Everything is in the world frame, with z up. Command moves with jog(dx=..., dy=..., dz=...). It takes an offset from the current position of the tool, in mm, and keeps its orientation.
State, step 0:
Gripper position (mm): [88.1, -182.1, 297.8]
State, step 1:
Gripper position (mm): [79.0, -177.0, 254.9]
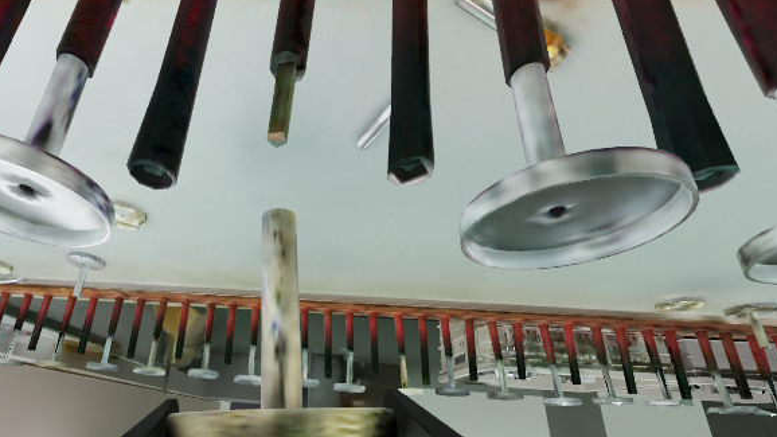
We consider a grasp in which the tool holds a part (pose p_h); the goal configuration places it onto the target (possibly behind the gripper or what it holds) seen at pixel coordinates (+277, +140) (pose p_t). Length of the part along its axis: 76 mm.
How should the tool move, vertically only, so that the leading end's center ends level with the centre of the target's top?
jog(dx=0.0, dy=0.0, dz=-35.0)
